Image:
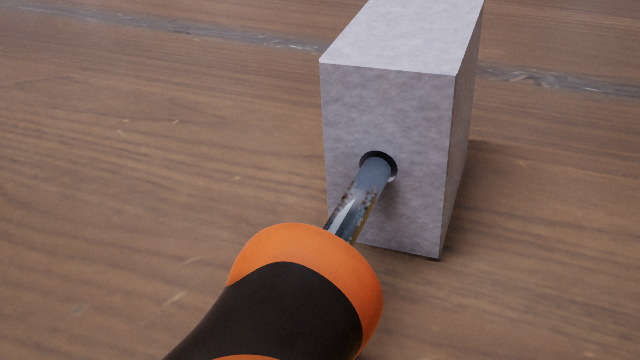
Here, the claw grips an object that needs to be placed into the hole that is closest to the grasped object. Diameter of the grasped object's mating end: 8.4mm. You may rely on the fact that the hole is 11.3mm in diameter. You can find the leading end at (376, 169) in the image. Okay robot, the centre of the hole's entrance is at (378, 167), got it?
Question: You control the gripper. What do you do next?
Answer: Swing the object's back end 2° right and 3° farther from the camera, pivoting on its leading end. Then guide it straight in.
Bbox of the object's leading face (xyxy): [363, 156, 391, 181]
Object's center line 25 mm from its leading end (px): (348, 218)
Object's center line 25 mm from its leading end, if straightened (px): (350, 224)
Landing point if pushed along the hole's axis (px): (378, 166)
